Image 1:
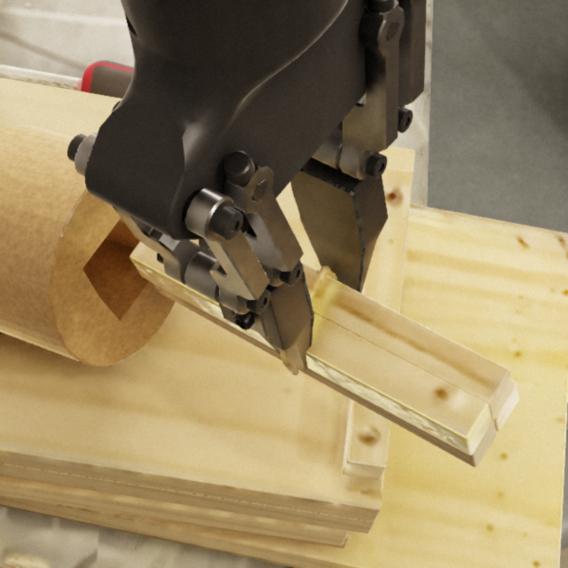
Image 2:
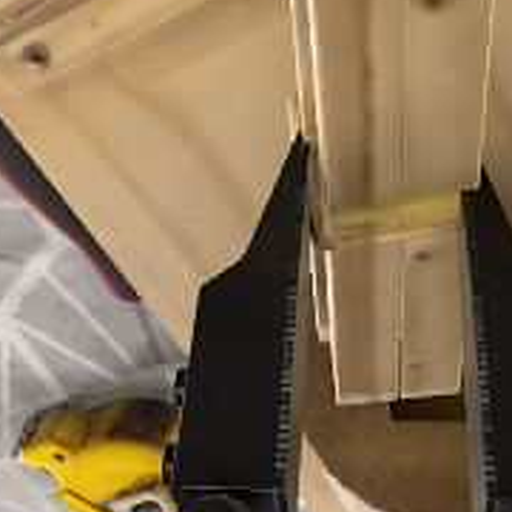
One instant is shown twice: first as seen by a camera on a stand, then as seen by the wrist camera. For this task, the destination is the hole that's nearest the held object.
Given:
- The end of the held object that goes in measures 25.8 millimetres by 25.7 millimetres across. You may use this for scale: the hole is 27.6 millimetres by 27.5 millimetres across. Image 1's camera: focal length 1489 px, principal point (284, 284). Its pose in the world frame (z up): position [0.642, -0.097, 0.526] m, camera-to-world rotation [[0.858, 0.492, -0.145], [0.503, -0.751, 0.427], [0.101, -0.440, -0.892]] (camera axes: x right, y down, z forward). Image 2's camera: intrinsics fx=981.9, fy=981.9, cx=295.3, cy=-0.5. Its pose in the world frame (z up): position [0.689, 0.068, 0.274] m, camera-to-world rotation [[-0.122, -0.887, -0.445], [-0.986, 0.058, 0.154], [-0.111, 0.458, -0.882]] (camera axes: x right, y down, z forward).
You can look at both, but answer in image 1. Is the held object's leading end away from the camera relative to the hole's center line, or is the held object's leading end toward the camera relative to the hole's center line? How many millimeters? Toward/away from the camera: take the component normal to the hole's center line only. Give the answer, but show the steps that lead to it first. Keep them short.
Image 1: leading end at (165, 242), hole at (125, 263)
Image 2: leading end at (383, 338), hole at (440, 350)
Let g be the gap along the axis, d the offset away from image 1's camera, and s the offset downward in image 1
s ≈ -9.6 mm
In image 1 it looks 9.2 mm out along the axis: 0.8 g + 0.6 d + 0.01 s = 9.2
In image 2 it looks 3.1 mm out along the axis: 0.31 g + 0.87 d + 0.39 s = 3.1
Solving: g = 7.8 mm, d = 5.1 mm
Final answer: away, 5.1 mm

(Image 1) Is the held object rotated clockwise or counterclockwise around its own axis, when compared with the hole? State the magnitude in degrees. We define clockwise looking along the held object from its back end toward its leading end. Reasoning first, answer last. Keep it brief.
Across its leading end, its midline runs from (140, 276) to (189, 208)
Matched to the hole, that would run from (138, 272) to (190, 211)
So it's rolled about 8° counterclockwise
Final answer: counterclockwise, 8°

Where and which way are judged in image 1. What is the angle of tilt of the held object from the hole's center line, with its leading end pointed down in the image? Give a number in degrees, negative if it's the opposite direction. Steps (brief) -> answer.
Leading end at (165, 242)
50 mm back along its center line: (301, 315)
If it were straight, that would be at (302, 284)
The difference has a component of 29.7 px down in the image
At about 3.53 px/mm, that's 29.7 / 3.53 = 8.4 mm
Its back end leans asin(8.4 / 50) = 10° that way, so its leading end points up in the image
Final answer: -10

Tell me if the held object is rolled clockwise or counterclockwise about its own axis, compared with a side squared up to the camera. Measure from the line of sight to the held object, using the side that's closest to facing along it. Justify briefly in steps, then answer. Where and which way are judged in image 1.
Across its leading end, its midline runs from (140, 276) to (189, 208)
Square to the camera, that would run from (144, 279) to (185, 204)
So it's rolled about 16° clockwise
Final answer: clockwise

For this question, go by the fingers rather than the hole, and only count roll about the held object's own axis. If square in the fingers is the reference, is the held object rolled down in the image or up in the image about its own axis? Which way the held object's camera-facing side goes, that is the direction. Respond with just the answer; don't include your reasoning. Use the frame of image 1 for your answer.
down

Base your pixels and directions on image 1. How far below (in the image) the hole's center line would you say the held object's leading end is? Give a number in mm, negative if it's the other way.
-9.6

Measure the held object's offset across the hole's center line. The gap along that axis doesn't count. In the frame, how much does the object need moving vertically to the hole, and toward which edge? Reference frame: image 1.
9.6 mm, toward the bottom edge

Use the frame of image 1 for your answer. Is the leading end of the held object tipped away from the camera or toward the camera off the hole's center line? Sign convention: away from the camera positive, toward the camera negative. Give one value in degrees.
-7

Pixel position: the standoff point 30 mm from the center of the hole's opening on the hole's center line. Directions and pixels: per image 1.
(205, 288)

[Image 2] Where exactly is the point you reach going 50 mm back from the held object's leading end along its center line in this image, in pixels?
(382, 181)

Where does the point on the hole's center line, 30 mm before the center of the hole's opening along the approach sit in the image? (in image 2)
(433, 296)

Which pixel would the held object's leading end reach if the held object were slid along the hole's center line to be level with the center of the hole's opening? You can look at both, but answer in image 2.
(386, 351)

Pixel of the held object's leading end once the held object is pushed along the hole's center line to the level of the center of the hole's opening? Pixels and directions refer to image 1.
(145, 235)

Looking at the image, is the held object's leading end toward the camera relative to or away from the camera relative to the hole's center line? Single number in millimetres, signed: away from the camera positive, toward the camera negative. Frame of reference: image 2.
+1.7

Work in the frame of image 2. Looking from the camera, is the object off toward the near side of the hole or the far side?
Far side
